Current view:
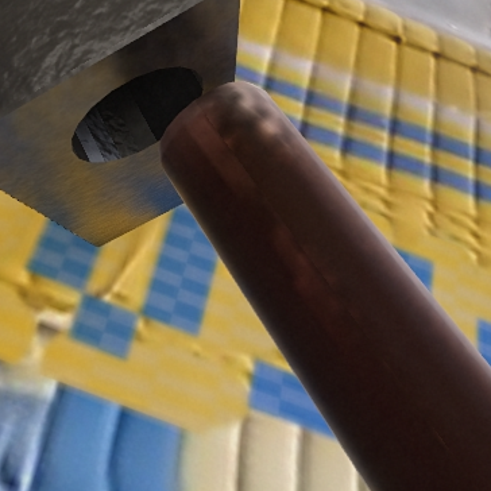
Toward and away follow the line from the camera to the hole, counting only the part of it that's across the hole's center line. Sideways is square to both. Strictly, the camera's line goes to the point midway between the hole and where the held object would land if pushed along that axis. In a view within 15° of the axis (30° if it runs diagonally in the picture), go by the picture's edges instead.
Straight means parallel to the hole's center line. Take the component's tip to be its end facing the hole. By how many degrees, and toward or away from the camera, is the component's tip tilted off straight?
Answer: 4 degrees, away from the camera.

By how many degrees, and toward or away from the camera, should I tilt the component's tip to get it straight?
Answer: 4 degrees, toward the camera.

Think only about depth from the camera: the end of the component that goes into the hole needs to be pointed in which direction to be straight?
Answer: Toward the camera

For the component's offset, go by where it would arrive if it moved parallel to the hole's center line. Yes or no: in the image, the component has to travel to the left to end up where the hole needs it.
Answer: Yes

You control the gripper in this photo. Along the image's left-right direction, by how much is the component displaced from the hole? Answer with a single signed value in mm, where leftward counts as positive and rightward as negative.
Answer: -10.1 mm

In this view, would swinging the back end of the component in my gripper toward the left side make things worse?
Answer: No

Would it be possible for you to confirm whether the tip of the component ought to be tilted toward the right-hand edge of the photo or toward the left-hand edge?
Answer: It ought to be tilted toward the right-hand edge.

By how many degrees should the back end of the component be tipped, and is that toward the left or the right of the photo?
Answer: 4°, toward the left.

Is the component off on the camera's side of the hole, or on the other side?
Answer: the other side

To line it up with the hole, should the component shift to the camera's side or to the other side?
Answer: the camera's side
